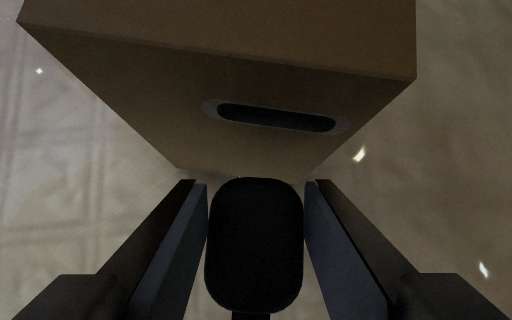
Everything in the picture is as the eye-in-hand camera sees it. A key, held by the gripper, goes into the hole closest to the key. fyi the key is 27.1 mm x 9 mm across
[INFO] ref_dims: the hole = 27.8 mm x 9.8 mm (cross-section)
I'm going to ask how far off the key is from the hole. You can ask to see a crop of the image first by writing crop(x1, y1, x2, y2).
crop(80, 10, 390, 320)
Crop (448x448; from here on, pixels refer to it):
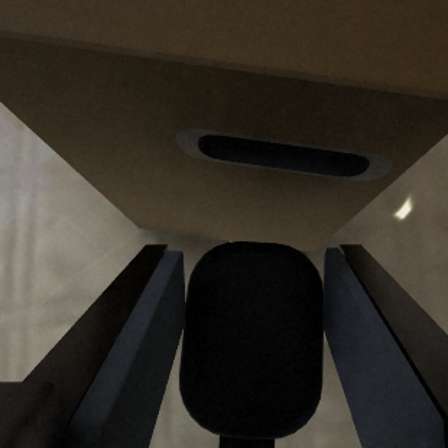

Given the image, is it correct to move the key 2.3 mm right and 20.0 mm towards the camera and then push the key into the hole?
No. Swing the key's tail end 4° left, pivoting on its leading end. Turn it 3° clockwise, as seen from its tail end. Then make that move, and push it straight in.

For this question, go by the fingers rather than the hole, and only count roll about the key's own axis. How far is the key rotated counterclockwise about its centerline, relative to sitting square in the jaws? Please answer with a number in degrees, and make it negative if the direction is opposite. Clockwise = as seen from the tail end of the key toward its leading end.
1

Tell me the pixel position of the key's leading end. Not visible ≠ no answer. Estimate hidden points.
(258, 242)

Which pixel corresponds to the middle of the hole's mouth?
(282, 157)

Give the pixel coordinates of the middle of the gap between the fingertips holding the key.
(253, 284)

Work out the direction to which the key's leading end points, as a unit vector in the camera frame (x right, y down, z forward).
[0.06, -0.97, 0.24]

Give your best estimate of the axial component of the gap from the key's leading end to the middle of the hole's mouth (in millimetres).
10.7 mm

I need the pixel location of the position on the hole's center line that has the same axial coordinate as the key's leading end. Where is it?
(274, 220)

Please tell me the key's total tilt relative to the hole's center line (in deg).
4°
